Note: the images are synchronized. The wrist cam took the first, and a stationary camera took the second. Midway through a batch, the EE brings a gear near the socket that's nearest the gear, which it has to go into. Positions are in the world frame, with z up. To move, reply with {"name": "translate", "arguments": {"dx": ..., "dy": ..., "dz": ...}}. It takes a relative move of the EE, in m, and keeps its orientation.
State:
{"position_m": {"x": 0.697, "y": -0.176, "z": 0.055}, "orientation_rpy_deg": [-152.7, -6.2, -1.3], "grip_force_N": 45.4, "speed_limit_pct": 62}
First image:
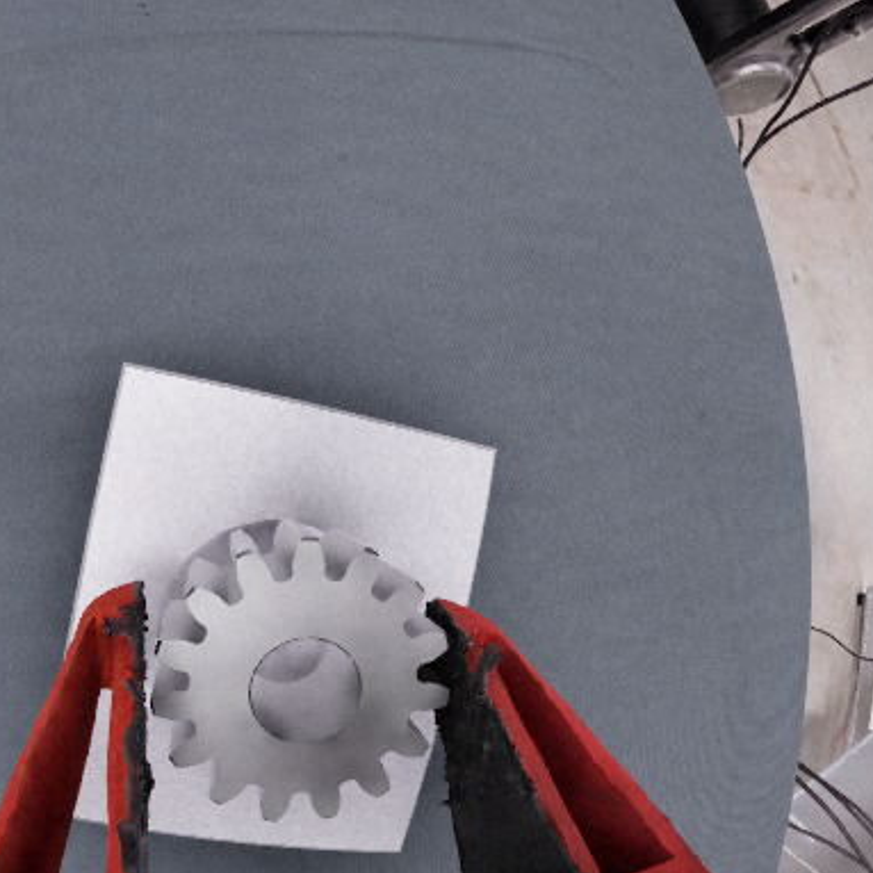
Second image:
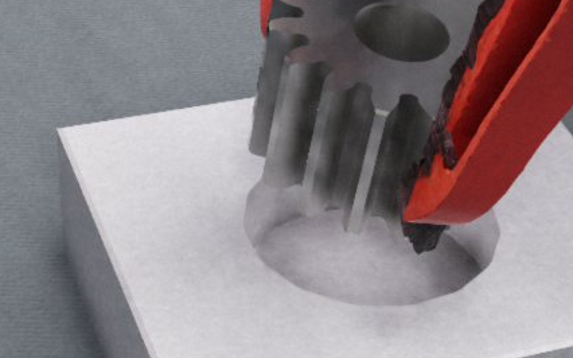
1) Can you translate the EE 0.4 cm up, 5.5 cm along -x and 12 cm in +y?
{"name": "translate", "arguments": {"dx": -0.055, "dy": 0.120, "dz": 0.004}}
